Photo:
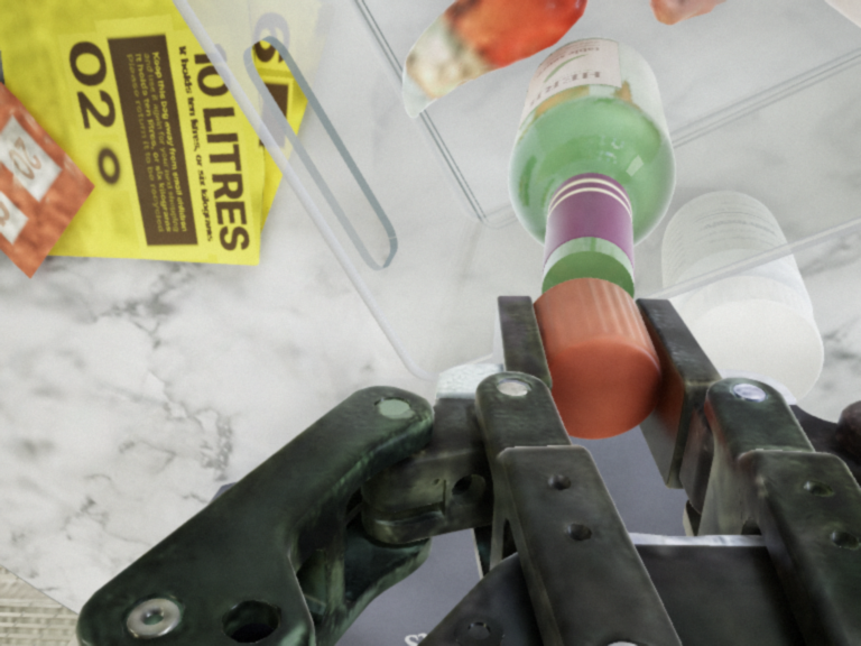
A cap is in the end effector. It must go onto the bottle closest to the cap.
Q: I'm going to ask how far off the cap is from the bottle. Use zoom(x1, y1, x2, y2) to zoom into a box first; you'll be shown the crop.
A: zoom(480, 180, 710, 410)
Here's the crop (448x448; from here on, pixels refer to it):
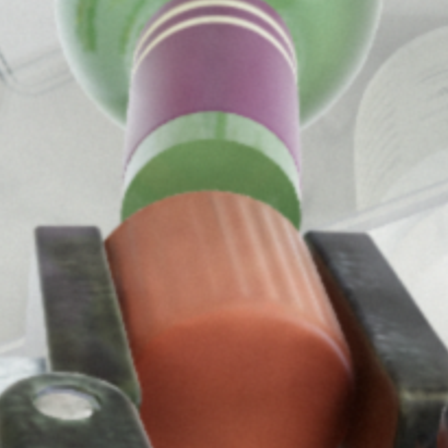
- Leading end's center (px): (198, 289)
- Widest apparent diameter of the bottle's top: 182 px
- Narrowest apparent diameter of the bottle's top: 157 px
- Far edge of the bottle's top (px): (207, 296)
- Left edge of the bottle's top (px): (119, 217)
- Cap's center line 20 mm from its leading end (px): (229, 401)
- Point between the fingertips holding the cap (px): (188, 314)
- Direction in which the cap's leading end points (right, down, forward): [0.01, -0.52, 0.85]
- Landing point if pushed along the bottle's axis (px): (200, 205)

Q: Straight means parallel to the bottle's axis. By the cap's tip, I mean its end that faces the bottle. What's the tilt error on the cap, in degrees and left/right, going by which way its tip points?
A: 9° left

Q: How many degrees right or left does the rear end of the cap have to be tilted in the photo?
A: 9° left.

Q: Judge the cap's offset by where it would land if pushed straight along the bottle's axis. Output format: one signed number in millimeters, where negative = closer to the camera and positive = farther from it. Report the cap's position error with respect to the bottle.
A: -2

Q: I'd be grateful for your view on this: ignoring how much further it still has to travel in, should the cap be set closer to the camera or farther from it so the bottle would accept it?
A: farther

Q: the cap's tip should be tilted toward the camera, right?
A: no

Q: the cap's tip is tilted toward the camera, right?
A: yes
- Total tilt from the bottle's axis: 10°
